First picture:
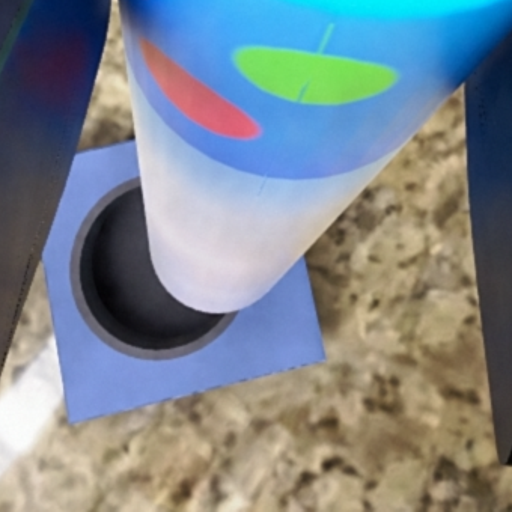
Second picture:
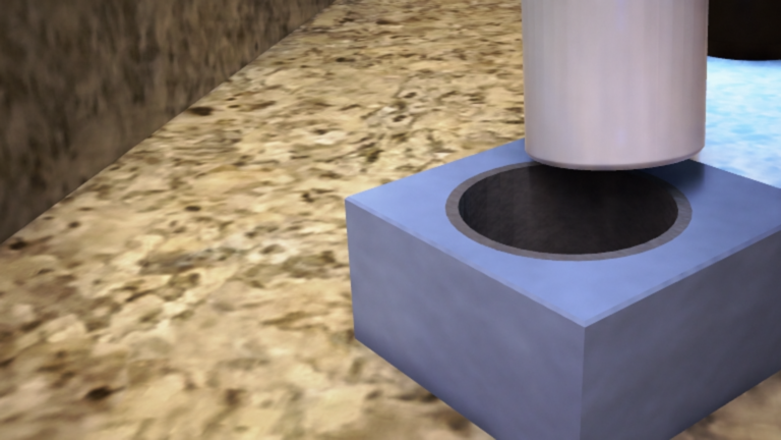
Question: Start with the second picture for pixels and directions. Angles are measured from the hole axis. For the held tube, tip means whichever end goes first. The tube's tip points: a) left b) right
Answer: b

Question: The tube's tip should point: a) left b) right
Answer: a

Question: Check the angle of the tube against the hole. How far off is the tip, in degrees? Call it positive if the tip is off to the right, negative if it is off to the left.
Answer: +4°

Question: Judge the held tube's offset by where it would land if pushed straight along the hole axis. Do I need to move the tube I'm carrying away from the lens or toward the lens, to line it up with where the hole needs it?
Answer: I need to move it toward the lens.

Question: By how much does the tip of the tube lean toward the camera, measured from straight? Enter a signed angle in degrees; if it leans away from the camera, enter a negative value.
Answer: 9°

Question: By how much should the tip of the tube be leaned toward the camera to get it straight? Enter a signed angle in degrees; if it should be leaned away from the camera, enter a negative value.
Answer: -9°

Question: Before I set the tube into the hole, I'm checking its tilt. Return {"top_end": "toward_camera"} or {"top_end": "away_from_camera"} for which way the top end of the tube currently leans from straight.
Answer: {"top_end": "away_from_camera"}

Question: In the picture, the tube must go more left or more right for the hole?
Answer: More left

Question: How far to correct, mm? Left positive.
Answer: 8.4 mm

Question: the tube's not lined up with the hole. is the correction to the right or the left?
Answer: to the left
